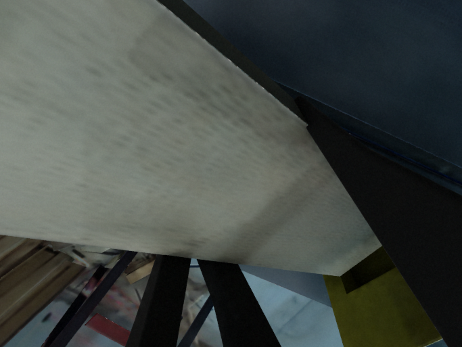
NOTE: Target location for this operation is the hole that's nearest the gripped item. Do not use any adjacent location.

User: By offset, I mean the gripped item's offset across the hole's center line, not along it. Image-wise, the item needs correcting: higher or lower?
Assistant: Lower
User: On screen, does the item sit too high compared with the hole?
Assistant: Yes
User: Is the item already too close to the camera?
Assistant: No
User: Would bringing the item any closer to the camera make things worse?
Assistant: No
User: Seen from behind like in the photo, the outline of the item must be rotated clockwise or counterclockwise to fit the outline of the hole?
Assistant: clockwise
